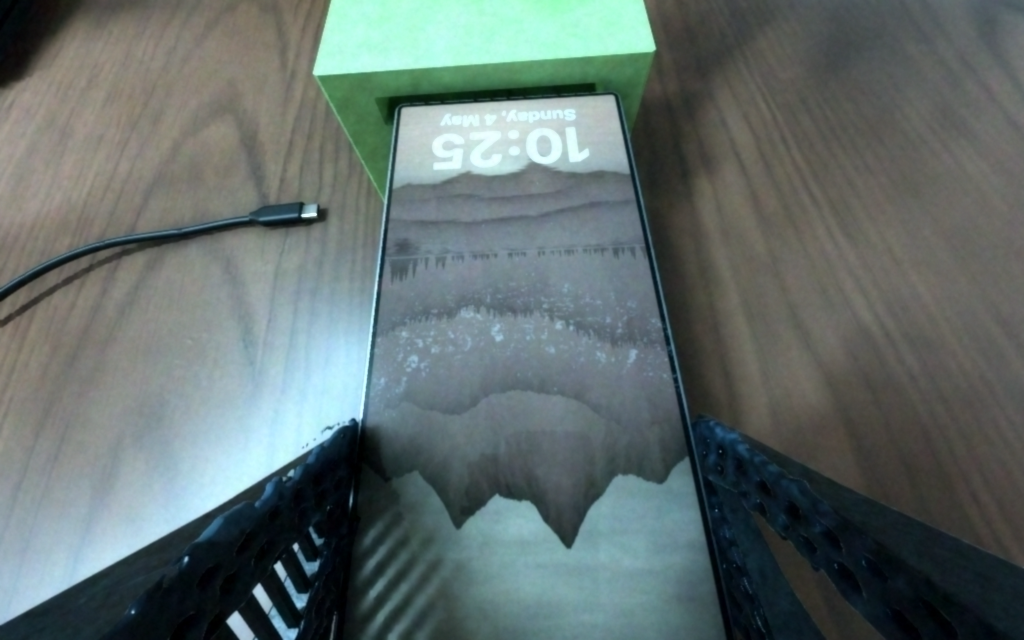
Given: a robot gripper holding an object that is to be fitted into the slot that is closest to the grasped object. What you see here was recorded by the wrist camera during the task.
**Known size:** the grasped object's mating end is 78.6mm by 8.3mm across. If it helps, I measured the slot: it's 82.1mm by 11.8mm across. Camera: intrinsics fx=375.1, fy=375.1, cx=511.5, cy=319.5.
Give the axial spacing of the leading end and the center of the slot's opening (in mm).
3.3 mm

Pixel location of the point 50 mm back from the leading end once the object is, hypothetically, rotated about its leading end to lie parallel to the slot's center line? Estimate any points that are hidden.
[513, 221]

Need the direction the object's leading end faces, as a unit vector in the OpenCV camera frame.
[-0.02, -0.92, 0.38]

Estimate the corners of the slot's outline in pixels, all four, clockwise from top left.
[373, 97], [605, 81], [599, 111], [385, 125]

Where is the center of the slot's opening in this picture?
[489, 105]

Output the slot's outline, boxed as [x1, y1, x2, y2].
[373, 81, 605, 125]

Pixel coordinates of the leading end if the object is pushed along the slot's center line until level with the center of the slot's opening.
[509, 99]

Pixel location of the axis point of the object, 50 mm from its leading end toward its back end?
[512, 220]

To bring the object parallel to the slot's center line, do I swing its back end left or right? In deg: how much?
0°

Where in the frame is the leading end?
[509, 106]

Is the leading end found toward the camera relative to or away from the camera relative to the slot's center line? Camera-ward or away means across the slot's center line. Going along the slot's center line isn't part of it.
toward

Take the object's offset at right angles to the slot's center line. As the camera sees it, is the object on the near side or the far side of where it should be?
the near side

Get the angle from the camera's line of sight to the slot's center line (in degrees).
38°

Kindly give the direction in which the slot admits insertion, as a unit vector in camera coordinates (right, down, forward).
[-0.03, -0.93, 0.38]

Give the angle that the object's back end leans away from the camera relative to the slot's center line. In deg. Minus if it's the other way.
0
